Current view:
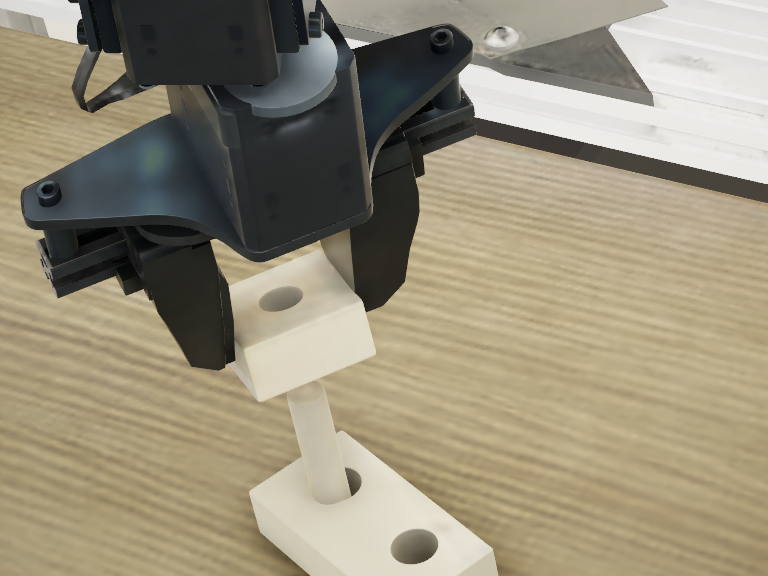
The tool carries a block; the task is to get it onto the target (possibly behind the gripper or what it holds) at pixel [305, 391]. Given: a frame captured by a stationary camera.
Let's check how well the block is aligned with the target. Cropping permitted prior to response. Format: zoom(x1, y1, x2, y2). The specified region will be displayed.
zoom(190, 260, 410, 480)
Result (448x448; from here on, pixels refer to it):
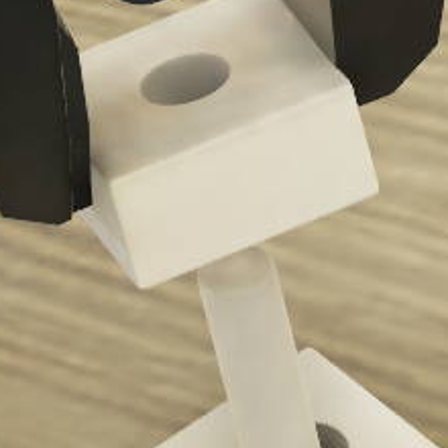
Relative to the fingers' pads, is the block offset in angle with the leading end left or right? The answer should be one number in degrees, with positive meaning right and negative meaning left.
0
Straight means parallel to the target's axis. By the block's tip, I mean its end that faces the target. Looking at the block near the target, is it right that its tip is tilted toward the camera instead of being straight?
Yes
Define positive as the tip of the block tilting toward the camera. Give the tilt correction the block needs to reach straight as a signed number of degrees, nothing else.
-11
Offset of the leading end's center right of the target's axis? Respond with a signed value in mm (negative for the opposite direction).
0
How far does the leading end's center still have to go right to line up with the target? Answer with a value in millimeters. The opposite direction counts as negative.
0
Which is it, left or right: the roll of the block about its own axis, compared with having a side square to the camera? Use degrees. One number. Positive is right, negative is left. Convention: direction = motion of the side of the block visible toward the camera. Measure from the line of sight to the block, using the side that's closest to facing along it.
12
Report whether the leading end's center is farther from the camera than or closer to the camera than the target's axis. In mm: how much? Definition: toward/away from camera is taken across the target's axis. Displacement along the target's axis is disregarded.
Closer, 4 mm
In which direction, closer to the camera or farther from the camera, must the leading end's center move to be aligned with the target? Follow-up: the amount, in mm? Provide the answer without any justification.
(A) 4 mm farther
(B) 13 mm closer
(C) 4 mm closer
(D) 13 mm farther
A
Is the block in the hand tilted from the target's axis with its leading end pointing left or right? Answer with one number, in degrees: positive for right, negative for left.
1
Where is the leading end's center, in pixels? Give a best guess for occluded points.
[217, 188]
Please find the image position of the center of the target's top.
[234, 268]
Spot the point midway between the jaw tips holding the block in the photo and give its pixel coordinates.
[181, 95]
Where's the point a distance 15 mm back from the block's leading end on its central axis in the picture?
[186, 78]
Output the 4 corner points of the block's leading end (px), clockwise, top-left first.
[54, 183], [292, 85], [385, 193], [139, 296]
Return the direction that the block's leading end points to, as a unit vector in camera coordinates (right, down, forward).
[0.22, 0.83, 0.51]
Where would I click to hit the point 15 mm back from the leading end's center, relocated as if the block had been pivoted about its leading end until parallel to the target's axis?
[192, 91]
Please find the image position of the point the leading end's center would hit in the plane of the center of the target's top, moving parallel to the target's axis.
[243, 289]
